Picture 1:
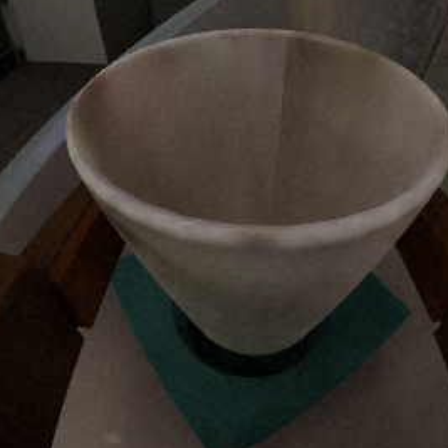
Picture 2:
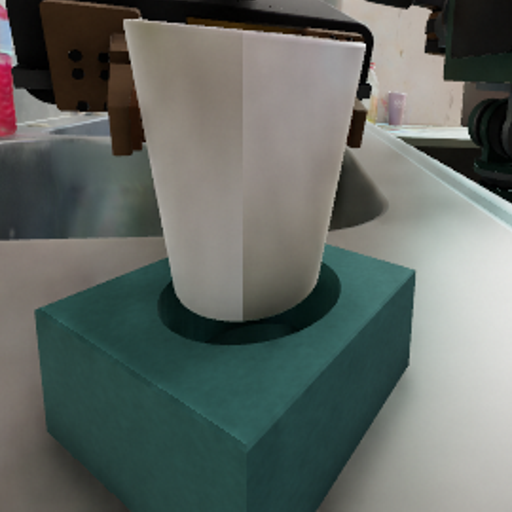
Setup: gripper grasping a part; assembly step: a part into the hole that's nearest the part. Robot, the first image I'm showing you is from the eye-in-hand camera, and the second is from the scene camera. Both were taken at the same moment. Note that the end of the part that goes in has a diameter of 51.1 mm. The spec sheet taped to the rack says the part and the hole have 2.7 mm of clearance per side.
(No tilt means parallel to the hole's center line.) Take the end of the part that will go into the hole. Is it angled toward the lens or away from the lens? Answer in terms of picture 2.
Away from the lens

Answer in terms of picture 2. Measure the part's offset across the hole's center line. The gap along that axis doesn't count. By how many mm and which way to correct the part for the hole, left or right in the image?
2 mm right

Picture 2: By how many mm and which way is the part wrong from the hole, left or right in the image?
2 mm left

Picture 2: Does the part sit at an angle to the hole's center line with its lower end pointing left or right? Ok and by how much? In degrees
Left, 1°

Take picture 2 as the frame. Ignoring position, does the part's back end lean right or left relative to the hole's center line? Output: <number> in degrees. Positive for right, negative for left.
1

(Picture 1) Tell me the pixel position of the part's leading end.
[255, 294]

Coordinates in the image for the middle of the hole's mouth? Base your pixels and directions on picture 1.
[250, 298]

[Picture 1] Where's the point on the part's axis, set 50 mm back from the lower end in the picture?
[258, 192]

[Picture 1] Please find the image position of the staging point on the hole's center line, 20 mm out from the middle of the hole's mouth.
[250, 278]

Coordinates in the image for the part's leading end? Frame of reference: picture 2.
[250, 275]

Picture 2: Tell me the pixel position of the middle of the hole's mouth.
[255, 287]

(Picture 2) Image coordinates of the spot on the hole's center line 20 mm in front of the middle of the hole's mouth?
[255, 229]

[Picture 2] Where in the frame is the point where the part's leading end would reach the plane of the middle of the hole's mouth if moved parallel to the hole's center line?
[250, 288]

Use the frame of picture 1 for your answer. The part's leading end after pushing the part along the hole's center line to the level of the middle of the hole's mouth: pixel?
[255, 298]
